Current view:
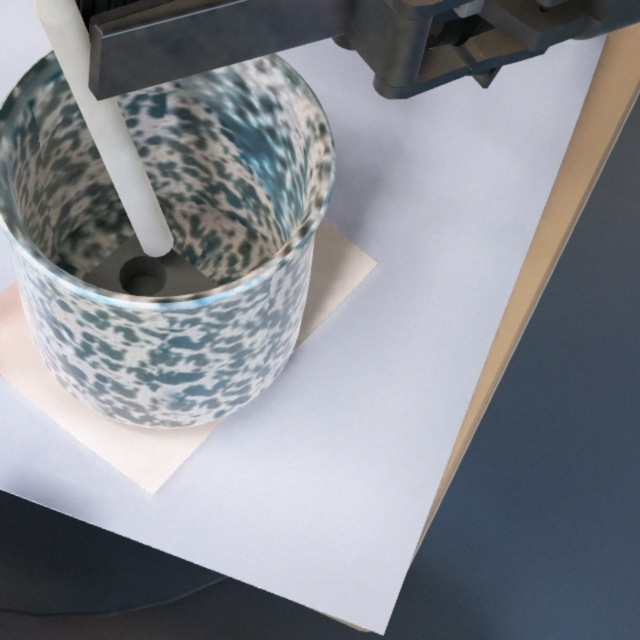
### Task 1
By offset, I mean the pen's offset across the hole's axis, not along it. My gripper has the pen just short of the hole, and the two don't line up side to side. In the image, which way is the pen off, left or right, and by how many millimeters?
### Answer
Right, 4.9 mm
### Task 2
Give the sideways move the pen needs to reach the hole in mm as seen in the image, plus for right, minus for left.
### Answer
-4.9 mm
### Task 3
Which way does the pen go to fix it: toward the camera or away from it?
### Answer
Toward the camera, 6.6 mm.
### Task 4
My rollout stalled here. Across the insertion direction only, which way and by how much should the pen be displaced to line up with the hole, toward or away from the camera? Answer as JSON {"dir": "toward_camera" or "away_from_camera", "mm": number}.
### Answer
{"dir": "toward_camera", "mm": 6.6}
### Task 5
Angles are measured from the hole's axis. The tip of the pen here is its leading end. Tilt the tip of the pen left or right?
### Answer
Left
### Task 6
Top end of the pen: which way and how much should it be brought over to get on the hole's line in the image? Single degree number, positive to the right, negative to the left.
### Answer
11°
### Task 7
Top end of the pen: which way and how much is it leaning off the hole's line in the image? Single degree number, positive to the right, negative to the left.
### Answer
-11°
